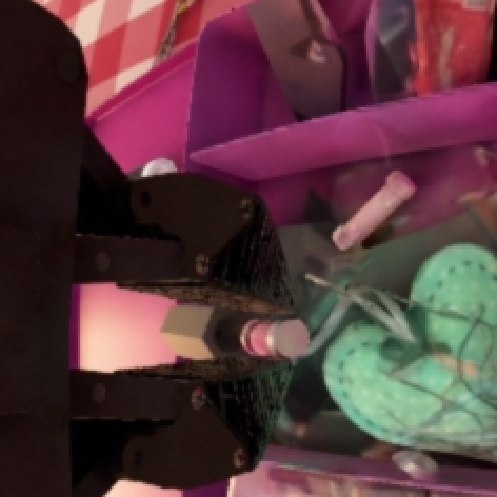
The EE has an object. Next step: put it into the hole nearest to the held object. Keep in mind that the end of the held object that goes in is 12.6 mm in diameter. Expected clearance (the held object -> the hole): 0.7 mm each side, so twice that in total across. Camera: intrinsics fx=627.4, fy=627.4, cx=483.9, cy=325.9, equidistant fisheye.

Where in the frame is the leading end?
(257, 337)
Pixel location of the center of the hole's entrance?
(229, 334)
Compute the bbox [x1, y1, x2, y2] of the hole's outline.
[213, 315, 245, 353]
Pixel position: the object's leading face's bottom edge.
(254, 354)
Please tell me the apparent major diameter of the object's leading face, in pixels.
36
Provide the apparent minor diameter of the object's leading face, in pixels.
34
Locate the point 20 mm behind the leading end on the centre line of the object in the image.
(273, 340)
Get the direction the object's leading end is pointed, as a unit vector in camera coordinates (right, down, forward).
[-0.59, -0.04, 0.81]
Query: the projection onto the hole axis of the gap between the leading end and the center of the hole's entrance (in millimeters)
17.1
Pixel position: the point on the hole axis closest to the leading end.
(252, 337)
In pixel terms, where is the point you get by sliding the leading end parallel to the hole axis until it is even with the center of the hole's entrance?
(234, 334)
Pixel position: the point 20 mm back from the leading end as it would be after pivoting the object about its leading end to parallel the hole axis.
(288, 341)
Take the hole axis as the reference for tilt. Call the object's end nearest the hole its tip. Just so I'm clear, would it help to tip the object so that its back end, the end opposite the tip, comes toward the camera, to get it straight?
No
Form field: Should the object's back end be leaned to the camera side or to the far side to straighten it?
The back end should be leaned 16° to the far side.
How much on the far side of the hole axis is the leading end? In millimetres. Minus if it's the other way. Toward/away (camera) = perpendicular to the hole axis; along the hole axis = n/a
1.8
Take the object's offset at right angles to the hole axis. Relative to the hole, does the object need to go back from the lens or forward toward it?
Forward toward the lens, 1.8 mm.
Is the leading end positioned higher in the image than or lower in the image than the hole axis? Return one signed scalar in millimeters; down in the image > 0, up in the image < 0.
-0.4
